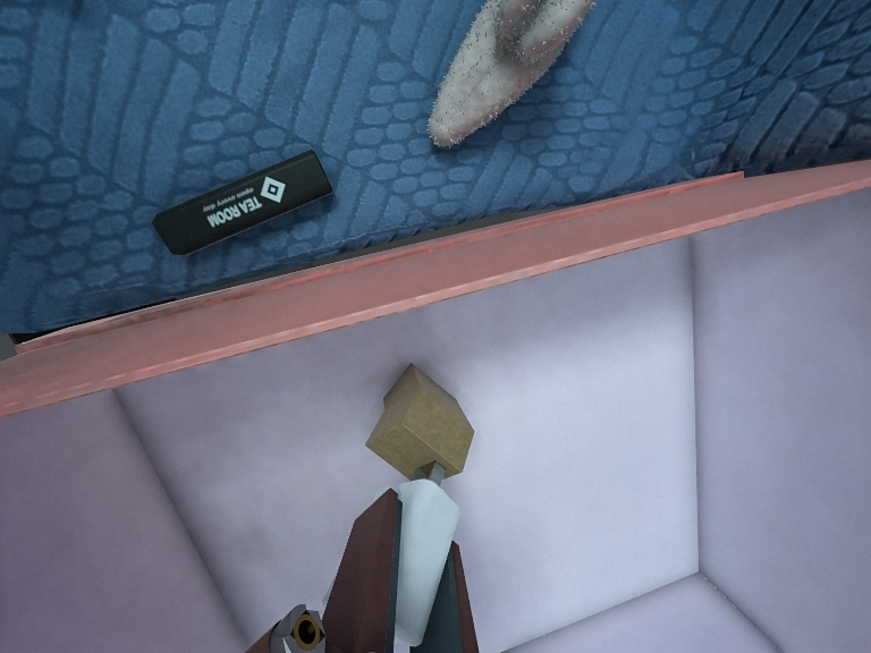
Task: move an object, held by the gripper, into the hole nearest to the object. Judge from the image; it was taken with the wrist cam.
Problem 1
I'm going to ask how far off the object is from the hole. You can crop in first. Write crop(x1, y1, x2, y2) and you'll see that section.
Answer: crop(320, 410, 480, 570)
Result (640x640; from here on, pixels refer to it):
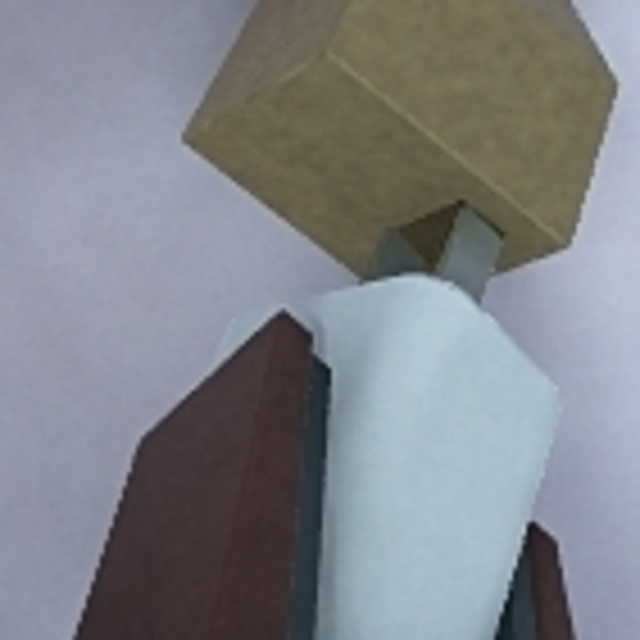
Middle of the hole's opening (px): x=446, y=233
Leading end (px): x=442, y=233
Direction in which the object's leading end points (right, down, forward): [0.33, -0.53, 0.78]
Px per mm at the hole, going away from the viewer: 4.5
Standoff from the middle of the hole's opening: 1.3 mm
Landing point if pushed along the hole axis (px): x=446, y=224
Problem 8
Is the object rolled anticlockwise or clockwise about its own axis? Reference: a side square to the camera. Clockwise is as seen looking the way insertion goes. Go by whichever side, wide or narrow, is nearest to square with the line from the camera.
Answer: Clockwise
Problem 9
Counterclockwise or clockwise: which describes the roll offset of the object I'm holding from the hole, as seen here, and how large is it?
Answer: Clockwise, 9°.
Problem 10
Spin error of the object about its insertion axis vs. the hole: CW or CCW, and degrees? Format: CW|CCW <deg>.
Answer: CW 9
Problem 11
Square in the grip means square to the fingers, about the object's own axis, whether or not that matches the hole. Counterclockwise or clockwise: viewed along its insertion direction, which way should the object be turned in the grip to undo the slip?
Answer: It should be turned counterclockwise in the grip.
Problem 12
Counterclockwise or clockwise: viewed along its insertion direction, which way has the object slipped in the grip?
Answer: It has slipped clockwise in the grip.
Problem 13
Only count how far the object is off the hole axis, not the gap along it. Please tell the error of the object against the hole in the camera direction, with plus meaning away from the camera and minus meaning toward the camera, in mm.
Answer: -1.9 mm
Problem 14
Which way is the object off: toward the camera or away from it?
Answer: Toward the camera, 1.9 mm.
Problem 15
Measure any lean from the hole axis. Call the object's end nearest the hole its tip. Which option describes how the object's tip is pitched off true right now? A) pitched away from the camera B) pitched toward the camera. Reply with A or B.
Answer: A
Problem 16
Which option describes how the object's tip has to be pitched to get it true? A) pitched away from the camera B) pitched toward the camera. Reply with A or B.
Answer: B
